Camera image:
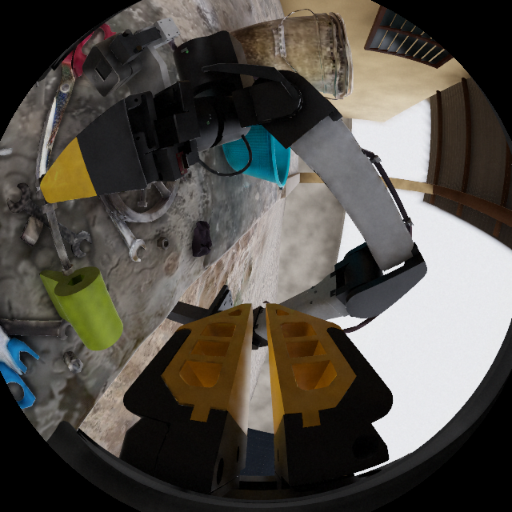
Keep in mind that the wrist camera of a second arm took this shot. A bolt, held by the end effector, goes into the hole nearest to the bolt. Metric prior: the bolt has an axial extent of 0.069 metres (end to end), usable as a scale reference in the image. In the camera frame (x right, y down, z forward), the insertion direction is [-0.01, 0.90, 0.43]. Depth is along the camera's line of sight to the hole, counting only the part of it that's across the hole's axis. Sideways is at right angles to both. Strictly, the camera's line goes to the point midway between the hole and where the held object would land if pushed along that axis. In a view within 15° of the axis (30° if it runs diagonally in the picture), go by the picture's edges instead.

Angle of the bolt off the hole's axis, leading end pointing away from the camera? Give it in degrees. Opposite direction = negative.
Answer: 0
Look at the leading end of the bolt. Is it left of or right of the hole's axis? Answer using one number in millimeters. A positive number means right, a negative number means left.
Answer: -3
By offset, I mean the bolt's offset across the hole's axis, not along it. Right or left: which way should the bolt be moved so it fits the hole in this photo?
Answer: right
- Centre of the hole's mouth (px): (76, 279)
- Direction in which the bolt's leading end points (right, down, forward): [0.01, 0.89, 0.45]
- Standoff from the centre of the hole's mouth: 6 mm
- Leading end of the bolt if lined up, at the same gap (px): (73, 272)
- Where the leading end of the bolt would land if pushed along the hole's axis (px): (72, 280)
